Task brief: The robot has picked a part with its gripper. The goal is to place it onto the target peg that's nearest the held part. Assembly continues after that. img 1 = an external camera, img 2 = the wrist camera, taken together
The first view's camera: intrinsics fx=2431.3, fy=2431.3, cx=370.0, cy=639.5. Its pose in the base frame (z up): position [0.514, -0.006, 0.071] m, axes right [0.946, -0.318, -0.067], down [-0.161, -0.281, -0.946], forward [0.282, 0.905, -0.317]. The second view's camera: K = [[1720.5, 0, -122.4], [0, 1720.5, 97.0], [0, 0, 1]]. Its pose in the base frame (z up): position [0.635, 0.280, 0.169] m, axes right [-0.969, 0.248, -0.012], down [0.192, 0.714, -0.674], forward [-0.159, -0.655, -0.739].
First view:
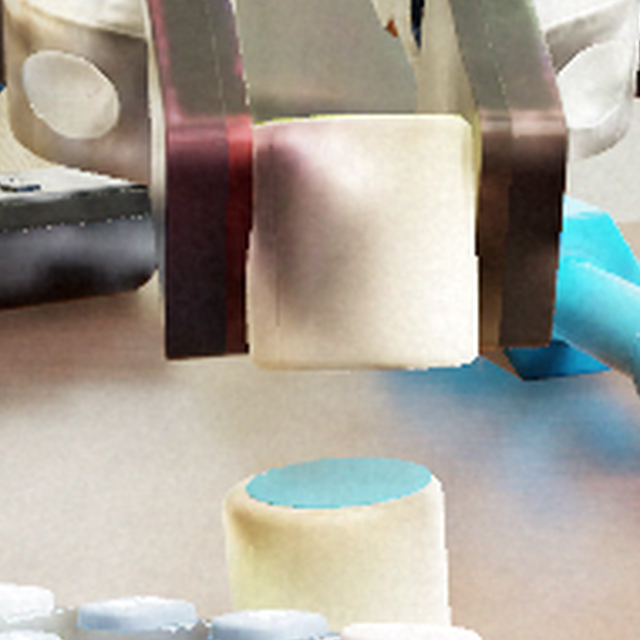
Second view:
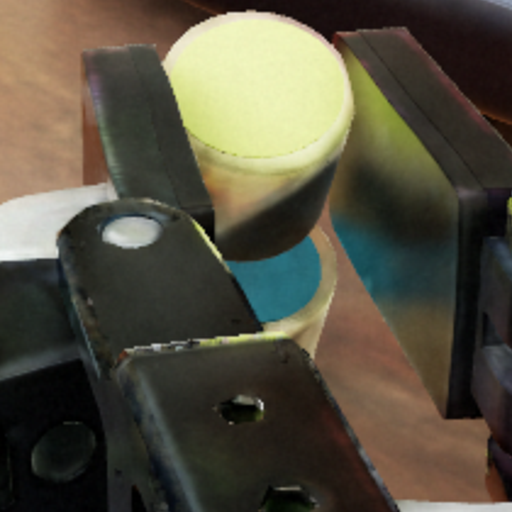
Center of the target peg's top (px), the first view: [330, 483]
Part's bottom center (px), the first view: [364, 366]
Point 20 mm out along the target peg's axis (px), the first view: [312, 241]
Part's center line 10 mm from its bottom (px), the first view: [360, 240]
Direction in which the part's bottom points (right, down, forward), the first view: [0.03, 0.99, 0.15]
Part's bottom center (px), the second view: [234, 186]
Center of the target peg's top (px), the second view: [254, 253]
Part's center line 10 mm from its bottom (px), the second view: [245, 136]
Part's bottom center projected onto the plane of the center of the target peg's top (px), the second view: [221, 244]
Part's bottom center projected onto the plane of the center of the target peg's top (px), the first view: [372, 483]
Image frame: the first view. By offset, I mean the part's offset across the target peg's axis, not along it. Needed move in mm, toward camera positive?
-1 mm
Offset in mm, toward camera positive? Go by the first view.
1 mm
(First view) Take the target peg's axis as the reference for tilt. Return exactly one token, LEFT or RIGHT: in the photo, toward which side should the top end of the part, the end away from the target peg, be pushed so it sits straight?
LEFT
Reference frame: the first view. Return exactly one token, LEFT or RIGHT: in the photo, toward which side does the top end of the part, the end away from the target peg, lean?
RIGHT
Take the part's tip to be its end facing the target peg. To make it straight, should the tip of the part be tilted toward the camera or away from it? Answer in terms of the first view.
The tip should be tilted 10° away from the camera.
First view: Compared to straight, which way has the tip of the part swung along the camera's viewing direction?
Toward the camera
